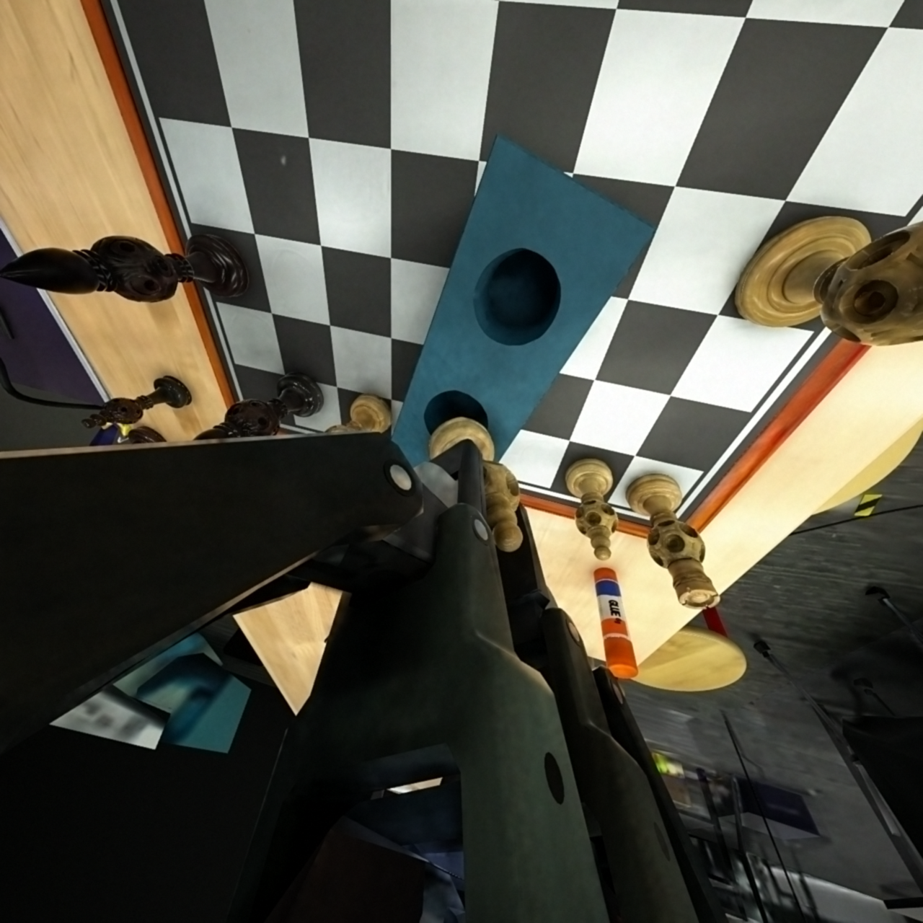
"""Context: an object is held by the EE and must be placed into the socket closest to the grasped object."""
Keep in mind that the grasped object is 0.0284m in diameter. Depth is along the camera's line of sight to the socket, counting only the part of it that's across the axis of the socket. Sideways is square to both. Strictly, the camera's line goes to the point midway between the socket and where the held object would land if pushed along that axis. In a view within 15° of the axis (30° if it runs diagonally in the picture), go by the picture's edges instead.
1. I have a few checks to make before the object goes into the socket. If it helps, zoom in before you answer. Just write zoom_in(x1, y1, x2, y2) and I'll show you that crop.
zoom_in(220, 320, 540, 640)
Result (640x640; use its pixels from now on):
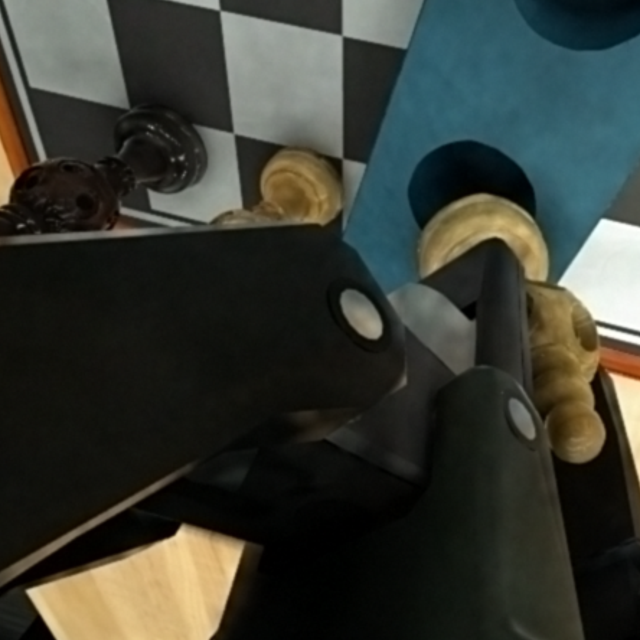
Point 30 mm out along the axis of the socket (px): [431, 276]
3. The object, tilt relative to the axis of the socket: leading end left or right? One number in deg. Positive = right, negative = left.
-16
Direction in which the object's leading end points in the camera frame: [-0.18, -0.37, 0.91]
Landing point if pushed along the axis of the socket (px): [486, 239]
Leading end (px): [479, 256]
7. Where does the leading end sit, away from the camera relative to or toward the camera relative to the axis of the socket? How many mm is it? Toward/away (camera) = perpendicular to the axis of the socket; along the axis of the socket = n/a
Away, 7 mm
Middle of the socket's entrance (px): [470, 203]
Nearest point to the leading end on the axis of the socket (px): [462, 219]
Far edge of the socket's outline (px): [447, 252]
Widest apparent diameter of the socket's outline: 131 px
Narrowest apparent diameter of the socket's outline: 113 px
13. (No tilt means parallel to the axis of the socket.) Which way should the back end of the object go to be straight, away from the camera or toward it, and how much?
Away from the camera, 21 degrees.
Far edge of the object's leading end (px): [458, 313]
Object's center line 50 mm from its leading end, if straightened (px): [404, 423]
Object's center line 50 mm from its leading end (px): [540, 369]
